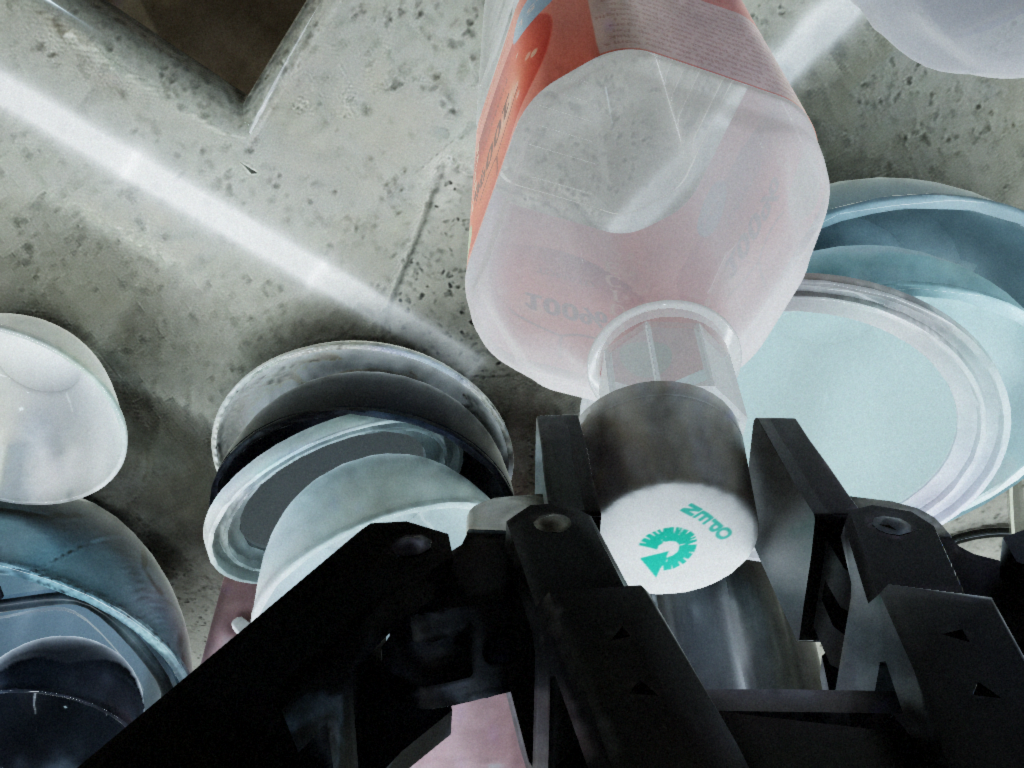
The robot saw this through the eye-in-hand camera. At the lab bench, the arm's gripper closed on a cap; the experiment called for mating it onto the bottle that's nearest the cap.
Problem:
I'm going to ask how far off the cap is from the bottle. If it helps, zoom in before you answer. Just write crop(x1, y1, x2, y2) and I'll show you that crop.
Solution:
crop(460, 270, 770, 580)
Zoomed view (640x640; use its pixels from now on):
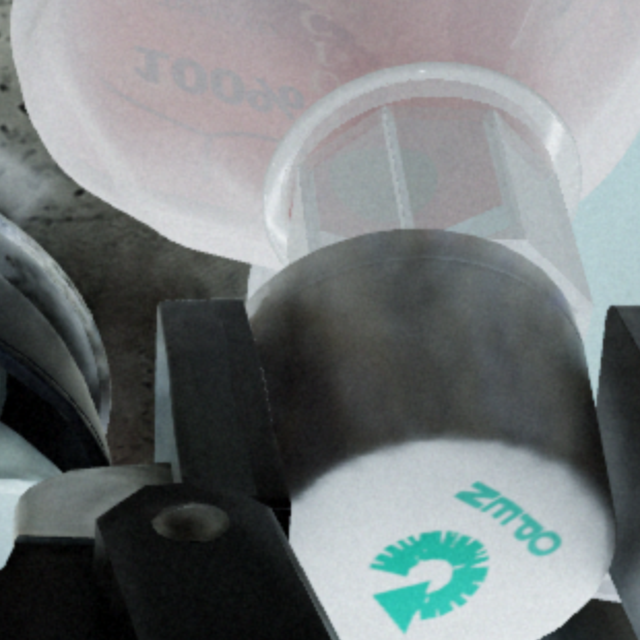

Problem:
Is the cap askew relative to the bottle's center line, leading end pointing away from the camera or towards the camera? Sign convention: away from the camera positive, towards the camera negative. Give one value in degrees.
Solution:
0.0

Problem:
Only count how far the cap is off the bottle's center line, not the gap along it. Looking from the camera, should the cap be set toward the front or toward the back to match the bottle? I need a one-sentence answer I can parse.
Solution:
It should be set toward the back.

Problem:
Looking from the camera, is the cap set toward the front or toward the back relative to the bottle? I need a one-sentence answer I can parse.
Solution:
It is set toward the front.
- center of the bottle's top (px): (445, 344)
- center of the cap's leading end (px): (397, 365)
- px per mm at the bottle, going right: 10.8
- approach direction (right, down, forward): [0.00, -0.64, 0.77]
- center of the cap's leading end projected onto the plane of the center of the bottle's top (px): (390, 323)
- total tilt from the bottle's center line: 0.1°
